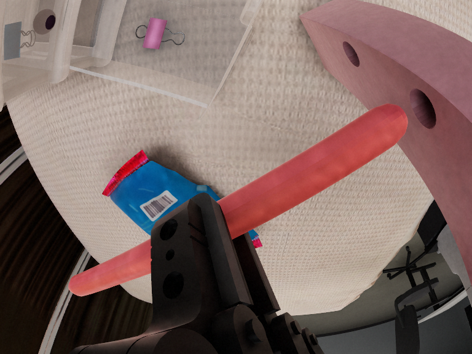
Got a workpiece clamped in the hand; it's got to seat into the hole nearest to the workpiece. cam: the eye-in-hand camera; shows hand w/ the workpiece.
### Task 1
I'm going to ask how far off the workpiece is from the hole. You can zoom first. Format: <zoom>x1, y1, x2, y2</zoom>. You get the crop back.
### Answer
<zoom>252, 40, 472, 260</zoom>
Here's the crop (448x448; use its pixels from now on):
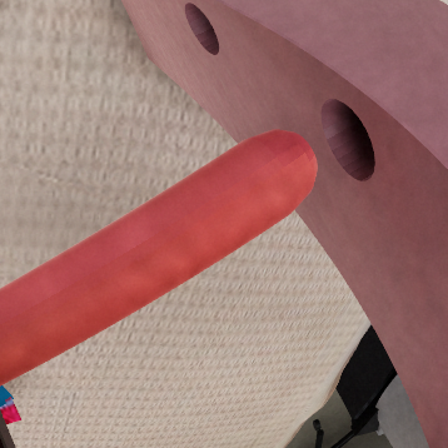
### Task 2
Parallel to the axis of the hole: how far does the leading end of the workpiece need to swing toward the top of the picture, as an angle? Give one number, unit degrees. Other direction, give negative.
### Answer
-3
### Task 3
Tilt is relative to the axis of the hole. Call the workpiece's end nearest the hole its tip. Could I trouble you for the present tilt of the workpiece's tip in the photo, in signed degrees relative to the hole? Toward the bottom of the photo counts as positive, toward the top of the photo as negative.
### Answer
-3°
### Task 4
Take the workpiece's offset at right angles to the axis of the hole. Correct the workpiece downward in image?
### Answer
Yes
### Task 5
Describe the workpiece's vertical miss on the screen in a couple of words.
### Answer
Too far up
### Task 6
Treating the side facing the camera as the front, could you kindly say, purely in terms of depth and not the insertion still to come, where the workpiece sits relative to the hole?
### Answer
Behind it
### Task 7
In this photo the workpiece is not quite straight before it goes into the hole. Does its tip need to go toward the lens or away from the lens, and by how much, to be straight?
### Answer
Toward the lens, 11°
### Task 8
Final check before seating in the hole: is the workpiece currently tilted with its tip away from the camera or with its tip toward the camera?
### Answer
It is tilted with its tip 11° away from the camera.
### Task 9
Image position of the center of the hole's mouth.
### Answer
[347, 140]
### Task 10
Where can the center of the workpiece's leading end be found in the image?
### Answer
[300, 155]
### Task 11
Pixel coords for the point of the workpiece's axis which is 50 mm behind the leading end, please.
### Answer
[65, 297]
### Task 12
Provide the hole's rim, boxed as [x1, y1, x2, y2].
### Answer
[321, 98, 375, 181]
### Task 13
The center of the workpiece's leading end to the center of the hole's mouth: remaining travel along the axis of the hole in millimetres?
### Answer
9.6 mm
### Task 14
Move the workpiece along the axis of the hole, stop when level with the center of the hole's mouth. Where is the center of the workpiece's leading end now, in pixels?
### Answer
[337, 134]
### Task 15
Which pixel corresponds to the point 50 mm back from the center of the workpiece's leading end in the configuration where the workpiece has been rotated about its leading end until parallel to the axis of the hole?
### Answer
[62, 278]
